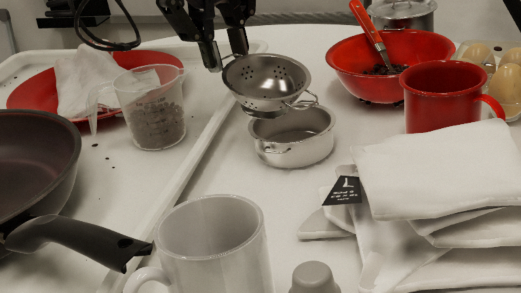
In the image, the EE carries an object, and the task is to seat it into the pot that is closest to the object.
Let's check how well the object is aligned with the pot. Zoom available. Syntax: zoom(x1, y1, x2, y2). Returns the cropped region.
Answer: zoom(170, 10, 390, 230)
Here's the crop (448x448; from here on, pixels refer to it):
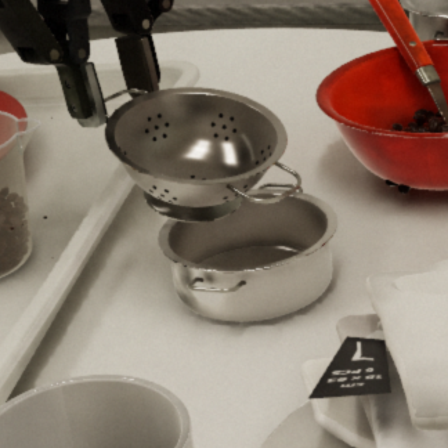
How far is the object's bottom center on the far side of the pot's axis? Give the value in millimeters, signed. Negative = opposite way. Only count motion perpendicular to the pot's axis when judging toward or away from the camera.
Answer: 22.4
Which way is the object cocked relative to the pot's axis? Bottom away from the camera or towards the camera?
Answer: away
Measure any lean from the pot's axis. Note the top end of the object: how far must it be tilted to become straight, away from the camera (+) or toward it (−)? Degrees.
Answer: 10°
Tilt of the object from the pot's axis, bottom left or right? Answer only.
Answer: left
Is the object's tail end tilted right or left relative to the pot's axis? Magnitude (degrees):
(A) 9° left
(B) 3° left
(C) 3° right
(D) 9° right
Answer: D
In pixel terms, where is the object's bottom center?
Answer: [193, 193]
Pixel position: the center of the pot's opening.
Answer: [247, 227]
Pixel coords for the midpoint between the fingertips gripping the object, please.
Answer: [120, 112]
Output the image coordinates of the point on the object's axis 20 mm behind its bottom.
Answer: [194, 164]
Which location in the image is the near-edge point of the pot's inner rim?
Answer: [253, 265]
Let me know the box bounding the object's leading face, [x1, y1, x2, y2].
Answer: [143, 166, 242, 222]
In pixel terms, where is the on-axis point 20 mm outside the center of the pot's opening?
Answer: [243, 195]
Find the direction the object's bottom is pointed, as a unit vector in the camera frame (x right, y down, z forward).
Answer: [-0.04, 0.79, 0.61]
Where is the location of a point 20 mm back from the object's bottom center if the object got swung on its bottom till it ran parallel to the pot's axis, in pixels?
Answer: [188, 161]
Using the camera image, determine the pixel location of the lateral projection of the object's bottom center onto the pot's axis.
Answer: [244, 204]
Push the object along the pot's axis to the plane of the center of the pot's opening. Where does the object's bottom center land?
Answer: [196, 216]
